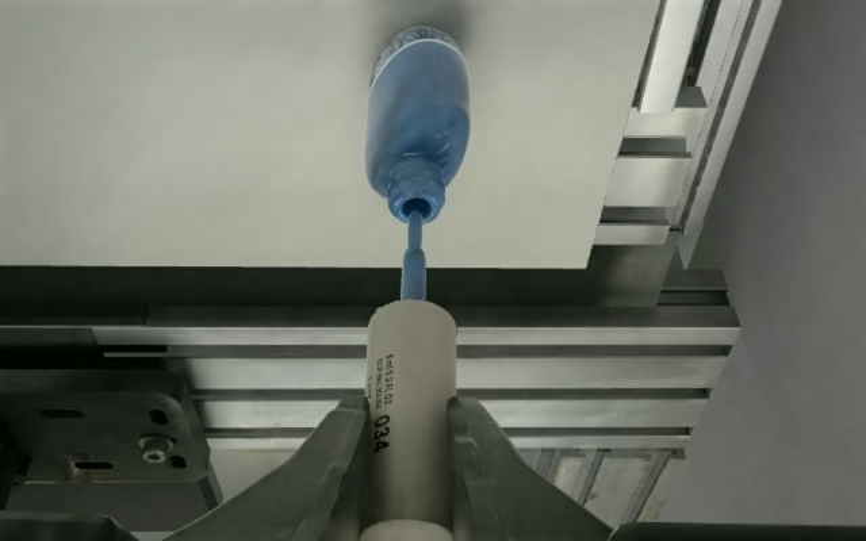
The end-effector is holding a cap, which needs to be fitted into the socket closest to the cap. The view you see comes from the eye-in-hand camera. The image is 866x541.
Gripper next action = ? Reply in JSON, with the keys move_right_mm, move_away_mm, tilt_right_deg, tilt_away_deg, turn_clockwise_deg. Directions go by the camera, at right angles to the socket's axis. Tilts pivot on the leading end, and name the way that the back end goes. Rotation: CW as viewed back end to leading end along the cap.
{"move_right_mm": 0.2, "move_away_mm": 0.2, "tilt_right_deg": 1, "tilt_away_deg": 4, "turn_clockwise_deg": 0}
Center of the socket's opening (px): x=416, y=209
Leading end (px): x=415, y=211
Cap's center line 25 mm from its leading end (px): x=413, y=294
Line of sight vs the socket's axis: 44 degrees
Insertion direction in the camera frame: [-0.01, -0.75, 0.66]
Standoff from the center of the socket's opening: 1.0 mm
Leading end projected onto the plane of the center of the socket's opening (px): x=415, y=208
